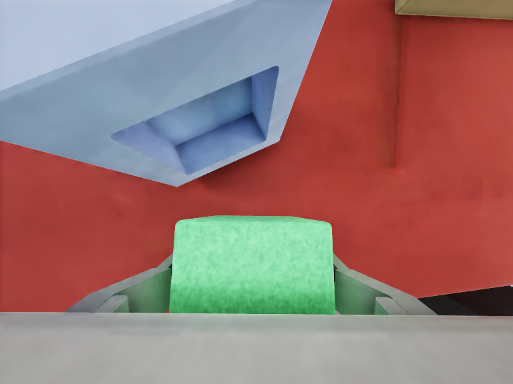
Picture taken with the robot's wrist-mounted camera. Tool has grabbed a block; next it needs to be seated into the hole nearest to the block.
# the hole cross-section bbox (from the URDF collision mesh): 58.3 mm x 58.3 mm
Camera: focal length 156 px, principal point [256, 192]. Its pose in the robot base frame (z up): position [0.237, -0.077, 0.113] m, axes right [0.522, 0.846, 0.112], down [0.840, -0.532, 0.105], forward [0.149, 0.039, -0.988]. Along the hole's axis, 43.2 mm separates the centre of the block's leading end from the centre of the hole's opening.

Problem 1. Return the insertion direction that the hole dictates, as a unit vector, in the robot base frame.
[-0.97, 0.12, -0.22]

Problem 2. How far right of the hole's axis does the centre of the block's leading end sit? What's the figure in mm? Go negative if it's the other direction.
0.1

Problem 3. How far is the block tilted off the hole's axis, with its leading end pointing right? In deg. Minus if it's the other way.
26

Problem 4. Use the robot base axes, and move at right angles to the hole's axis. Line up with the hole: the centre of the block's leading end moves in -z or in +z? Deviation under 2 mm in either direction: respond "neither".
+z

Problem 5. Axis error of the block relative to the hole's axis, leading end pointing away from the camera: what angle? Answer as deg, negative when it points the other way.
1

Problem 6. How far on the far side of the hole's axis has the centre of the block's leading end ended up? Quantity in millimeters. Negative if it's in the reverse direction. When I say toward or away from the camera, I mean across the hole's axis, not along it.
9.5

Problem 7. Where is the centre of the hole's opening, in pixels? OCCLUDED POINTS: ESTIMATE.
[217, 139]

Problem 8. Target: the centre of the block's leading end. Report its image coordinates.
[254, 217]

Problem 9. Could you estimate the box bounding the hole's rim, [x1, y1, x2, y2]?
[106, 63, 280, 175]

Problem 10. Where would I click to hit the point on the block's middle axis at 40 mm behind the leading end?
[253, 297]

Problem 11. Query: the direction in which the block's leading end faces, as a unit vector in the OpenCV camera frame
[0.01, -0.99, 0.12]

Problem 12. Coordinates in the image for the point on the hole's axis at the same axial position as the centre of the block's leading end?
[254, 218]

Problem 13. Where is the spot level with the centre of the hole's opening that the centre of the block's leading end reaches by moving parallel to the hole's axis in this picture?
[221, 146]

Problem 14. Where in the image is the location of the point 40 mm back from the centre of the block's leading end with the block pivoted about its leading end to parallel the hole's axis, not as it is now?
[287, 288]
